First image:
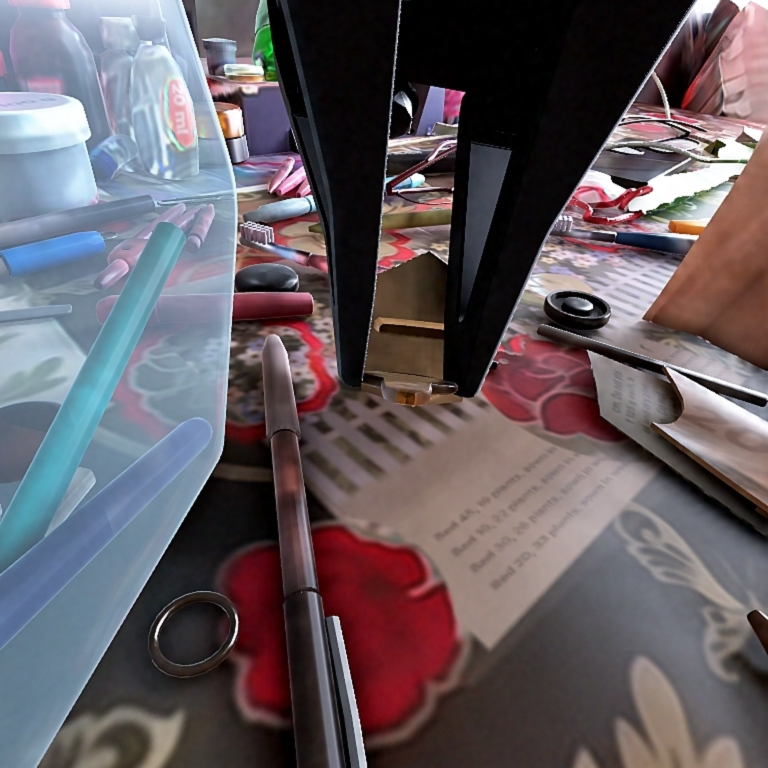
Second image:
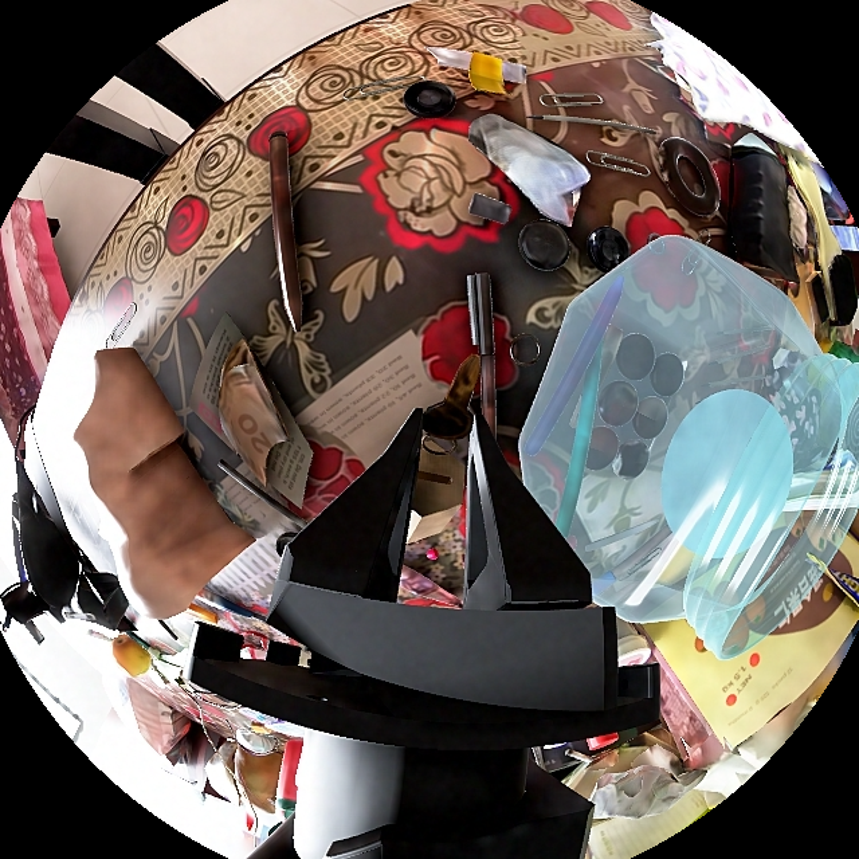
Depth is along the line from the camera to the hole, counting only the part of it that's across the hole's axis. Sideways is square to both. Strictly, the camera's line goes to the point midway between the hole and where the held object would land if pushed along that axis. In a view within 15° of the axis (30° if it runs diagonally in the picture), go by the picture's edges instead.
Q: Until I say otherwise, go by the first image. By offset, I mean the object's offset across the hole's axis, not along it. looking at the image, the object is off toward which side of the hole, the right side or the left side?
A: the left side
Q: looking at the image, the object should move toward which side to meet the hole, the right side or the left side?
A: the right side
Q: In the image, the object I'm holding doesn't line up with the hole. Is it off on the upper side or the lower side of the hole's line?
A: lower
